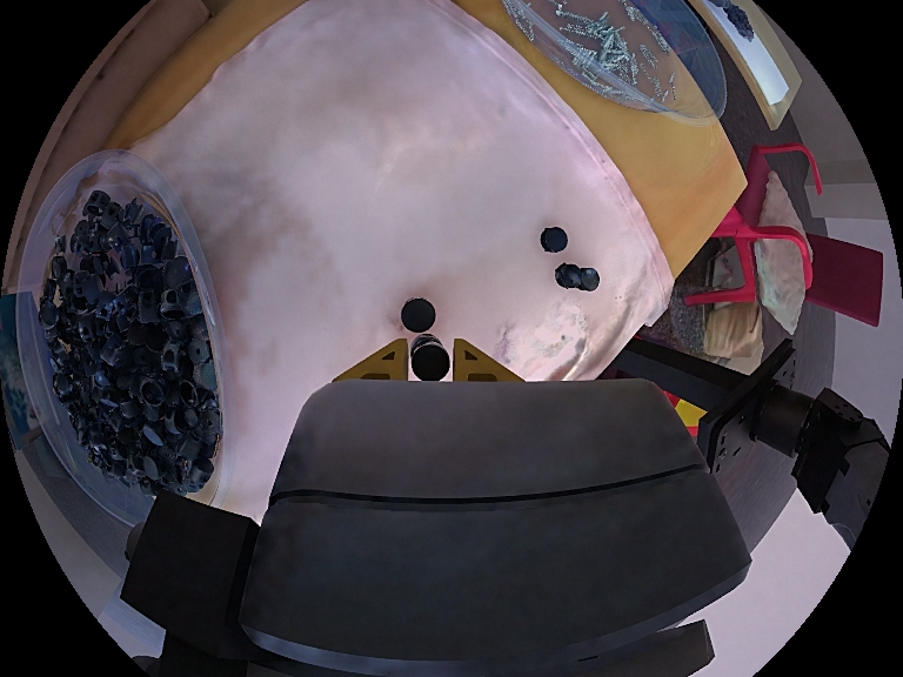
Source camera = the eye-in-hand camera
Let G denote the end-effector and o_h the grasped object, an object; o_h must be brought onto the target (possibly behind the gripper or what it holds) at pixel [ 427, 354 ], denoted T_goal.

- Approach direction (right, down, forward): [-0.16, -0.20, 0.97]
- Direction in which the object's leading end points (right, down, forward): [-0.08, -0.13, 0.99]
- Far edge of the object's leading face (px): (436, 376)
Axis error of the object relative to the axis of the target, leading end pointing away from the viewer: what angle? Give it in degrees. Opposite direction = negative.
6
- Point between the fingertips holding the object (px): (430, 342)
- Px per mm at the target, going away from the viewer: 2.0
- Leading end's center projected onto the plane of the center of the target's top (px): (428, 354)
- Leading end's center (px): (430, 359)
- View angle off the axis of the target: 15°
